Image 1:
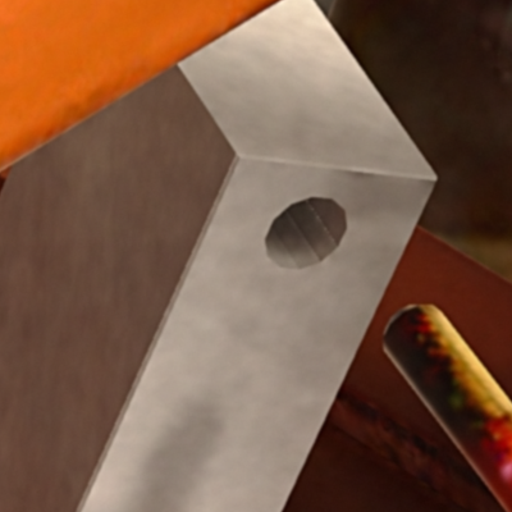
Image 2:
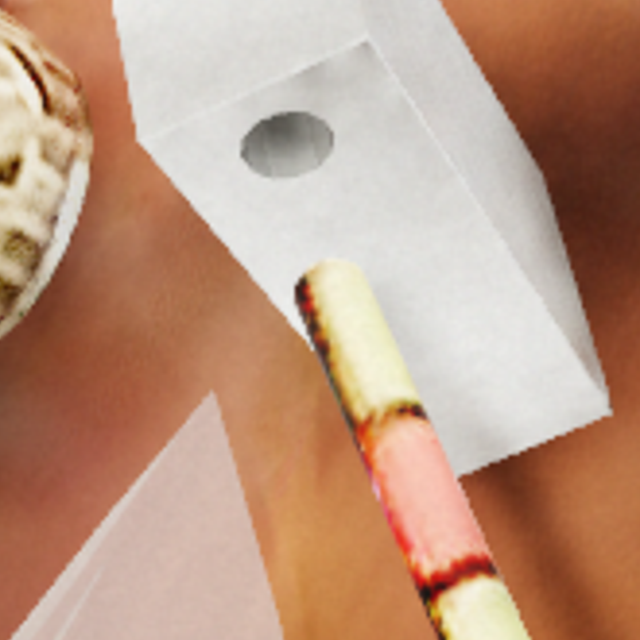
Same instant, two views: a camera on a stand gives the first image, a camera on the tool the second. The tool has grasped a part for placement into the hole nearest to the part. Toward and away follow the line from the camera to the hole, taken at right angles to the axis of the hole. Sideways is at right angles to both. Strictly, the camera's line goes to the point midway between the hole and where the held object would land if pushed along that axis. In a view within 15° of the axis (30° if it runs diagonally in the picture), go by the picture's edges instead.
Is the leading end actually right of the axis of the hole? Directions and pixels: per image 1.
yes
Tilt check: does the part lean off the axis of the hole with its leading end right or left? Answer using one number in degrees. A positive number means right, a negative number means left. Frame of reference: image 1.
-3
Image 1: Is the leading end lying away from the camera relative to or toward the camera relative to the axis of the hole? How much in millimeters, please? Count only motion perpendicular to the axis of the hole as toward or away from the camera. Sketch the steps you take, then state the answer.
Image 1: leading end at (405, 322), hole at (306, 233)
Image 2: leading end at (323, 275), hole at (287, 145)
Let g be the gap along the axis, d the offset away from image 1's camera, and s the offset to the right in image 1
s ≈ 3.5 mm
In image 1 it looks 13.4 mm out along the axis: 0.69 g + 0.72 d = 13.4
In image 2 it looks 0.6 mm across the axis (right is positive): 0.92 d + 0.39 s = 0.6
Solving: g = 20.3 mm, d = -0.8 mm
So: 0.8 mm toward
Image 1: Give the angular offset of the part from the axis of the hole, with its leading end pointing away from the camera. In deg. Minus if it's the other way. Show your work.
Leading end at (405, 322)
10 mm back along its center line: (453, 383)
If it were straight, that would be at (444, 379)
The difference has a component of 9.4 px away from the camera
At about 6.78 px/mm, that's 9.4 / 6.78 = 1.4 mm
Its rear end leans asin(1.4 / 10) = 8° that way, so its leading end points toward the camera
So: -8
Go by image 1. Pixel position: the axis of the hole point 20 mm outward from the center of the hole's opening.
(379, 343)
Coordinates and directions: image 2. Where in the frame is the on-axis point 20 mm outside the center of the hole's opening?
(322, 298)
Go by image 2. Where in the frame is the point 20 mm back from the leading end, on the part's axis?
(394, 436)
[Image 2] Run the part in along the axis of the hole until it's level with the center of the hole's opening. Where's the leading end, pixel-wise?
(288, 119)
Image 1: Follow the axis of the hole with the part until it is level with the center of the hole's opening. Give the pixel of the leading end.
(330, 210)
